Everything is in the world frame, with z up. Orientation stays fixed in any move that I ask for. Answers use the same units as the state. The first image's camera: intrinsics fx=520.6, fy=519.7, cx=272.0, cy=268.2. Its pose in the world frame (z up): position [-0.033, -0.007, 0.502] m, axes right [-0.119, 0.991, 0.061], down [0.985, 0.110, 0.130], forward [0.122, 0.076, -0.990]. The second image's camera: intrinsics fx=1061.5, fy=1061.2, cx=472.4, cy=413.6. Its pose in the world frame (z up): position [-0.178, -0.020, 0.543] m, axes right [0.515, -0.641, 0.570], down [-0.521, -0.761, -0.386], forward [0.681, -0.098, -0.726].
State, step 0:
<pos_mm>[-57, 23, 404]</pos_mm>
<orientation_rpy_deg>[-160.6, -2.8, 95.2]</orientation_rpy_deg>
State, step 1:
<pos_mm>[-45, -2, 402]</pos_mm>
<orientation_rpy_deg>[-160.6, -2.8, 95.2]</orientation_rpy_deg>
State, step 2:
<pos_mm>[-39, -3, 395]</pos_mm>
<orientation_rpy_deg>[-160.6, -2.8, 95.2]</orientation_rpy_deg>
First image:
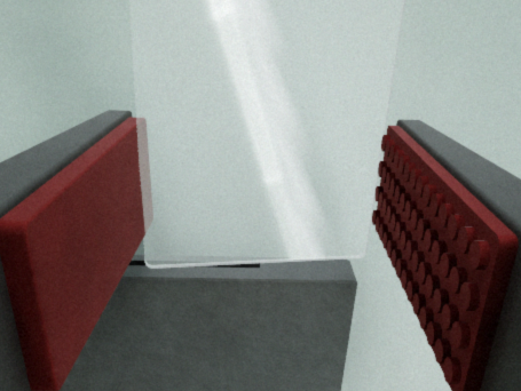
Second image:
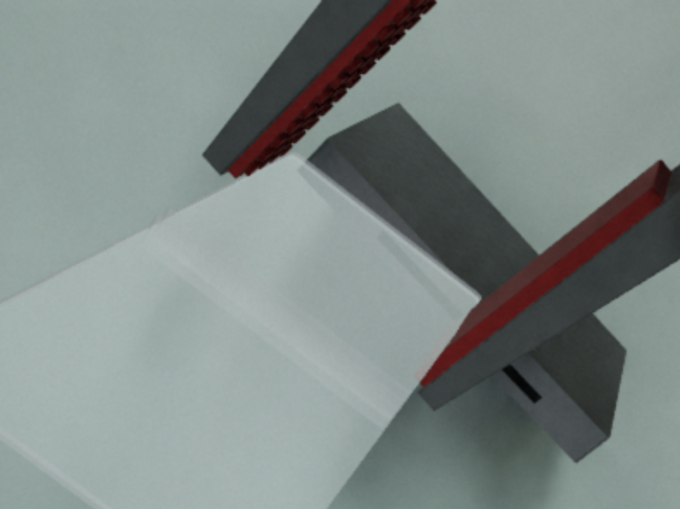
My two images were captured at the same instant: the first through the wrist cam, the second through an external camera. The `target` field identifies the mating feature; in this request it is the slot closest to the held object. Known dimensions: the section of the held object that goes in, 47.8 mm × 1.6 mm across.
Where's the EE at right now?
[-39, -3, 395]
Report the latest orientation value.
[-160.6, -2.8, 95.2]
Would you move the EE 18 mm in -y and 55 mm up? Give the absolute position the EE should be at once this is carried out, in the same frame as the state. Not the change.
[-39, -21, 450]
